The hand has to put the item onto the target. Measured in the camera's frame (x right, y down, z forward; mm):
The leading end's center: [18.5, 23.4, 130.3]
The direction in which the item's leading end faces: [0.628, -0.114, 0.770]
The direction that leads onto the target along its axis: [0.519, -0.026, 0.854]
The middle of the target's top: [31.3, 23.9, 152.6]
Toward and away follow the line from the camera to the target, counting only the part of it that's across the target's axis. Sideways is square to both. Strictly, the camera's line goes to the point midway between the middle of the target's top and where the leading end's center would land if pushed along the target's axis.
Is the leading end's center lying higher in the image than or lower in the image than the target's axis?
higher
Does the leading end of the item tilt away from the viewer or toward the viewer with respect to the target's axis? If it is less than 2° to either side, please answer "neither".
toward
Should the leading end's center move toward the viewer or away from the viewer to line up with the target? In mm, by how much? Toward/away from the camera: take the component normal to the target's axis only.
away, 1 mm
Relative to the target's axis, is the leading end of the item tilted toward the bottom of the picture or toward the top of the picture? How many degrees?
up, 1°
